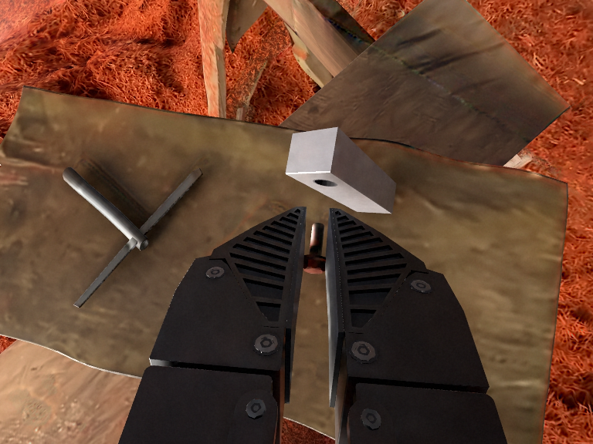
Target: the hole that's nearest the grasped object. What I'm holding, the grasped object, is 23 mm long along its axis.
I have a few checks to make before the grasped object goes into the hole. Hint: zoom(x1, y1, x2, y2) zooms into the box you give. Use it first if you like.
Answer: zoom(270, 140, 410, 280)
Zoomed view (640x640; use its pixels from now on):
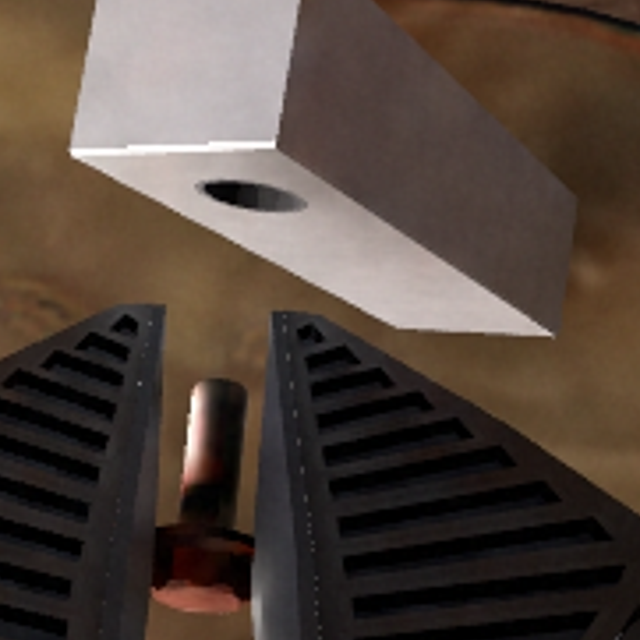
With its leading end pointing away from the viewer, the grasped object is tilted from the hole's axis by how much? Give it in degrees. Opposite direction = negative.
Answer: 19
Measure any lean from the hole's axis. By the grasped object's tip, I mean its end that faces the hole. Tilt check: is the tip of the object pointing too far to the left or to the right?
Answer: left
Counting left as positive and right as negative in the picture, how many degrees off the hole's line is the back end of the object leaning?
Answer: -4°
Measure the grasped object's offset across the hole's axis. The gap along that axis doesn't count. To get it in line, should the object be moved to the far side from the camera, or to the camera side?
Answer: To the camera side, 8.1 mm.
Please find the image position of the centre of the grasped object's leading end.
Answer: [221, 387]
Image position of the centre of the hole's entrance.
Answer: [251, 196]
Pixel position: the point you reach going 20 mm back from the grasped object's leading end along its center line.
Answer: [206, 576]
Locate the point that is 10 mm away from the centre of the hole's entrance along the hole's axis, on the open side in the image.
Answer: [234, 296]
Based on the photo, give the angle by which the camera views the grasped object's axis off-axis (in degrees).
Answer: 64 deg
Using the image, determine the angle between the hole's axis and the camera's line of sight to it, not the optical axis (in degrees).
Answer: 75 deg
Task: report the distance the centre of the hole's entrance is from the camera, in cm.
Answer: 13.0 cm
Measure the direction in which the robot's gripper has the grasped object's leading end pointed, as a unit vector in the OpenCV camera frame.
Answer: [0.11, -0.89, 0.43]
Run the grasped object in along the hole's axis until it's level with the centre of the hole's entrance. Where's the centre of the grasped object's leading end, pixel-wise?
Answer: [249, 217]
